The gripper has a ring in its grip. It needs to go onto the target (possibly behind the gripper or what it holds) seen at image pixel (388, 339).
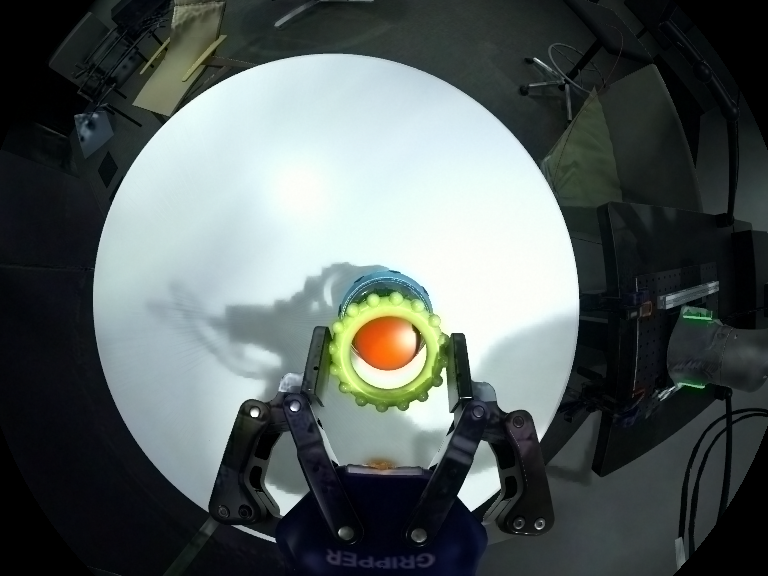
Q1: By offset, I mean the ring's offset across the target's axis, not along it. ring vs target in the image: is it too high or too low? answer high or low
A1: low
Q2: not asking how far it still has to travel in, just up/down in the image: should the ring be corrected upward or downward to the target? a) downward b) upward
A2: b
